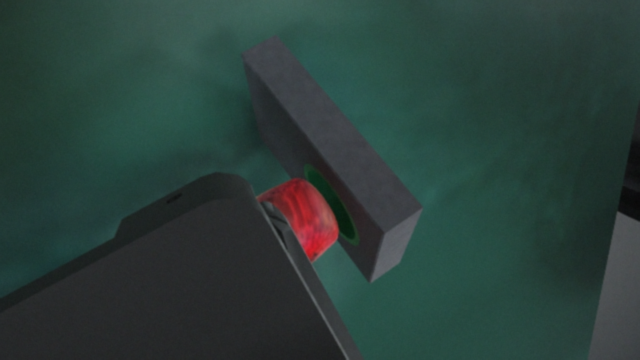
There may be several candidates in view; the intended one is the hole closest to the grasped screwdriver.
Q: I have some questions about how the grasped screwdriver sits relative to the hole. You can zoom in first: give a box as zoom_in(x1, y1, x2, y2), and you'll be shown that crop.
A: zoom_in(260, 90, 450, 280)
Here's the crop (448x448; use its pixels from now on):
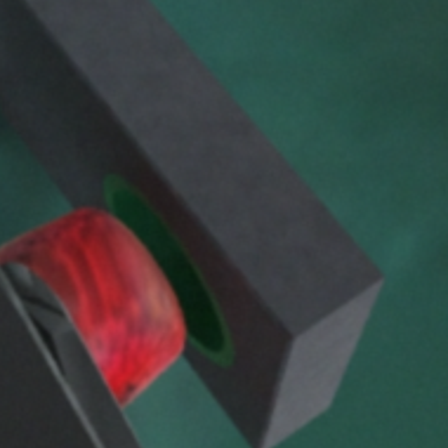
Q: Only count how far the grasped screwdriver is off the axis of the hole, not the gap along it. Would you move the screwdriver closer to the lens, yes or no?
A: No
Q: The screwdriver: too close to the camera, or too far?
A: Too close
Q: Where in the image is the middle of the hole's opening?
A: (166, 271)
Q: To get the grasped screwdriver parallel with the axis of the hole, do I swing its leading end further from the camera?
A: no
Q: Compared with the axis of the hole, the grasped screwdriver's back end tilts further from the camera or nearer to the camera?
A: nearer
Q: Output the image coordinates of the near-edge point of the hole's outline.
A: (187, 258)
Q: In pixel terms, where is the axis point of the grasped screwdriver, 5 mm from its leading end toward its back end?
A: (112, 293)
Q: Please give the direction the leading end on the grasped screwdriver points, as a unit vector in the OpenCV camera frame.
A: [0.79, -0.52, 0.32]
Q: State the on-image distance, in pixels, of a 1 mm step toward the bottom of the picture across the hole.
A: 6.1
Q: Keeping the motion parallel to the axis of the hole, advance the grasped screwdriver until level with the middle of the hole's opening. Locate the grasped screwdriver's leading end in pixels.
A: (179, 249)
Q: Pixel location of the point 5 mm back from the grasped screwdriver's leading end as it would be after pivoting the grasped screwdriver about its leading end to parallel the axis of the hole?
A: (111, 292)
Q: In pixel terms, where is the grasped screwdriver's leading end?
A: (139, 275)
